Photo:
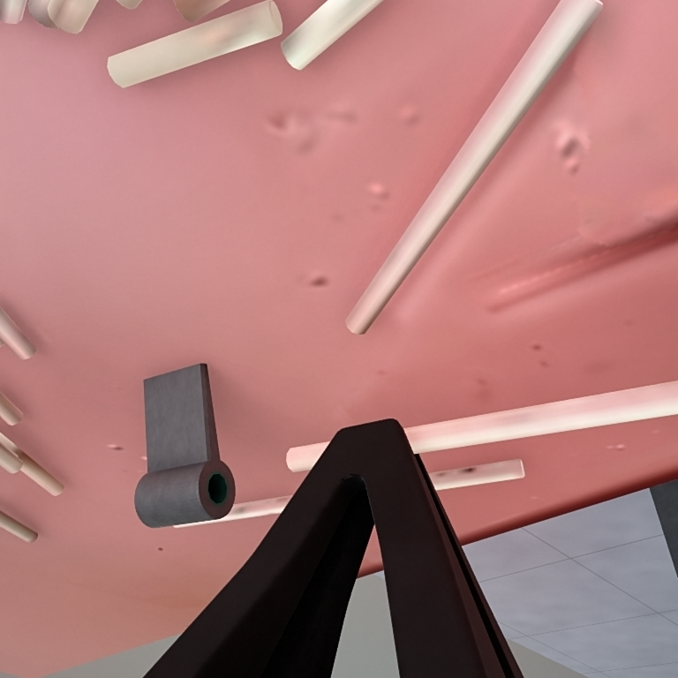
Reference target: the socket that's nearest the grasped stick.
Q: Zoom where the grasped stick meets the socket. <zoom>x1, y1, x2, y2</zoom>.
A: <zoom>160, 370, 360, 570</zoom>
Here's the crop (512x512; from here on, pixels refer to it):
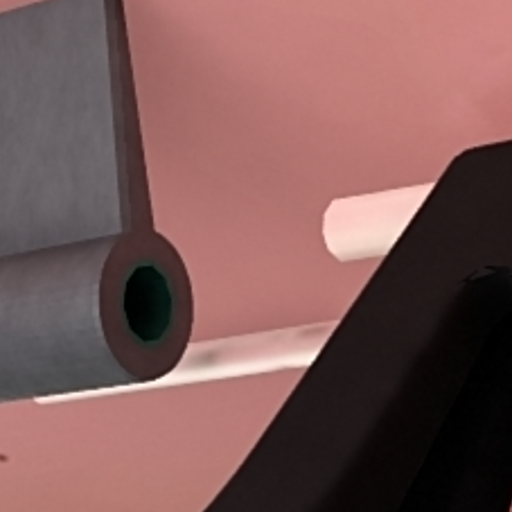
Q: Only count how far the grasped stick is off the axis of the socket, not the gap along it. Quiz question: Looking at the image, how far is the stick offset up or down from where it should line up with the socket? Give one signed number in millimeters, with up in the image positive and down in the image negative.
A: +3.6 mm
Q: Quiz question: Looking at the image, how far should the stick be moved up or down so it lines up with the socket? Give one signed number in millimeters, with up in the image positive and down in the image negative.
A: -3.6 mm
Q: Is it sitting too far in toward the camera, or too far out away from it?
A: Too far in toward the camera
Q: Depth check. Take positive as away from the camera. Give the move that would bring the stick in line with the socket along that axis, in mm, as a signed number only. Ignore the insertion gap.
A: +2.3
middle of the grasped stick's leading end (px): [338, 230]
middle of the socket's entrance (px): [148, 303]
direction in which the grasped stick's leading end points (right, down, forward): [-0.87, 0.23, 0.43]
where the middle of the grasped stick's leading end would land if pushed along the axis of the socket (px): [128, 269]
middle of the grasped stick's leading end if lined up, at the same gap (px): [356, 267]
